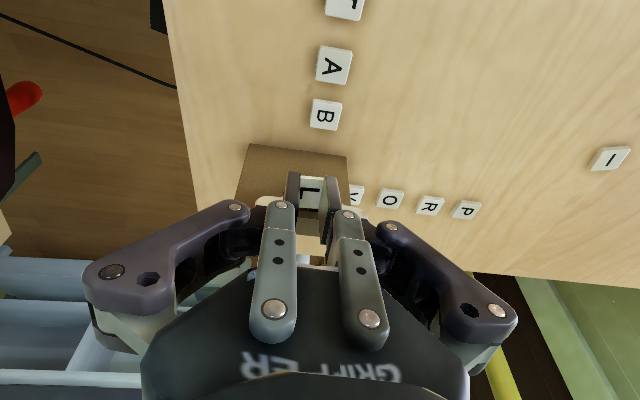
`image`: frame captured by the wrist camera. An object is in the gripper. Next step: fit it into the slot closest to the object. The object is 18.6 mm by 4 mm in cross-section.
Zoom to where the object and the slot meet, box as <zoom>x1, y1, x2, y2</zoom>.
<zoom>240, 160, 350, 270</zoom>
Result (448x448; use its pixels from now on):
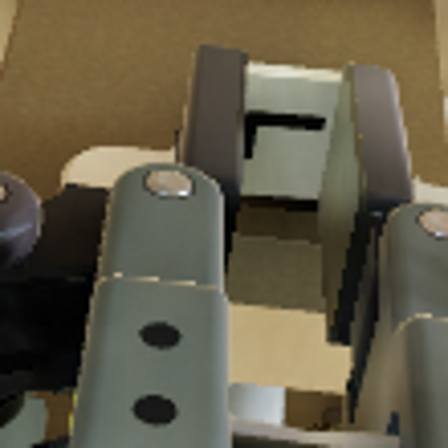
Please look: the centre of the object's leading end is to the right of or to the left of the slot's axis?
left
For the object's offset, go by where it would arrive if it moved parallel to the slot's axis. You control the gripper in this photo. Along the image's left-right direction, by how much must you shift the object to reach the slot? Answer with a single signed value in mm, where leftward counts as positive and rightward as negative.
-4.5 mm
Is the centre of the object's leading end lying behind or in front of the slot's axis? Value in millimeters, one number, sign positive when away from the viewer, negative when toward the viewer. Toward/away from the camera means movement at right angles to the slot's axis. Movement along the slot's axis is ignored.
-3.7
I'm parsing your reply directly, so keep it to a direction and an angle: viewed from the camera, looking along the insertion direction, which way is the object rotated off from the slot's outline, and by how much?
counterclockwise 7°
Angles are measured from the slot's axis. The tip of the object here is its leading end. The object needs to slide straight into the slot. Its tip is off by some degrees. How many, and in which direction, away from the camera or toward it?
20 degrees, toward the camera.
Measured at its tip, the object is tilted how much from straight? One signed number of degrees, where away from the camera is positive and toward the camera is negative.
-20°
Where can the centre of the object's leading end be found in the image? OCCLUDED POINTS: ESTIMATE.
(269, 191)
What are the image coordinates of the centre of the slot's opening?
(301, 188)
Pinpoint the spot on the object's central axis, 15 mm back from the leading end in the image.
(286, 95)
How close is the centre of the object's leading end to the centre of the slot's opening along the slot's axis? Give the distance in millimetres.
1.9 mm
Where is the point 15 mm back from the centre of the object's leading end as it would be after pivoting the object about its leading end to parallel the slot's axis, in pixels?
(284, 116)
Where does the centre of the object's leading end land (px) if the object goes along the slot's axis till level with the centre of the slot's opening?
(267, 199)
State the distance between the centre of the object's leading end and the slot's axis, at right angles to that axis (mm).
5.8 mm
